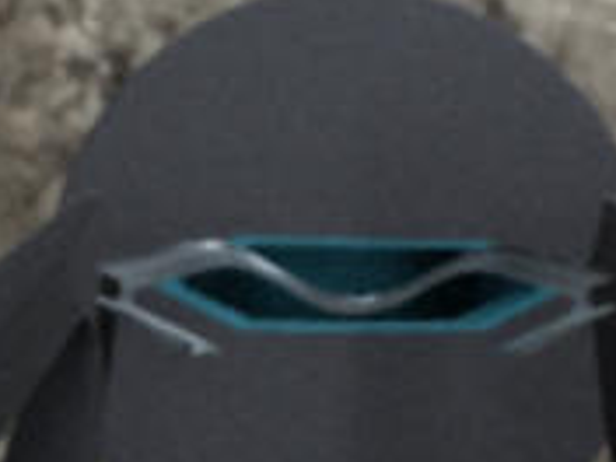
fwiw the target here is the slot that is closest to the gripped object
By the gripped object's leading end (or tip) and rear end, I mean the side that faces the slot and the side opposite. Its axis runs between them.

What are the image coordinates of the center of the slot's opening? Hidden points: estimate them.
(366, 285)

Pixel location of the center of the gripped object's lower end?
(353, 311)

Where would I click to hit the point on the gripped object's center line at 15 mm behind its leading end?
(354, 305)

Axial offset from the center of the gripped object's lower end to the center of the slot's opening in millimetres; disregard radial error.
Can't tell exactly when looking along the axis: probably 19 to 37 mm. A side view would settle it.

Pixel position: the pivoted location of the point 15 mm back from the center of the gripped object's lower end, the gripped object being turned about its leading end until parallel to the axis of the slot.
(375, 317)

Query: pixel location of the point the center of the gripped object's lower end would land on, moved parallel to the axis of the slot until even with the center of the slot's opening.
(319, 303)

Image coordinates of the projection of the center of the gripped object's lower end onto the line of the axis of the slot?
(412, 289)

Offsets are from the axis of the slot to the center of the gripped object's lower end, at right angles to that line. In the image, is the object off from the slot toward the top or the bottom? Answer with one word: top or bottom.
bottom

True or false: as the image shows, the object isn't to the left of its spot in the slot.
False

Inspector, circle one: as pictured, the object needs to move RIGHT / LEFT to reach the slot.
Right

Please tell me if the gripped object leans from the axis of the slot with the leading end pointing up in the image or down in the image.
Down

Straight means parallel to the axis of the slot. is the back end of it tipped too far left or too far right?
left

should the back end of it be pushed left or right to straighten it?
right
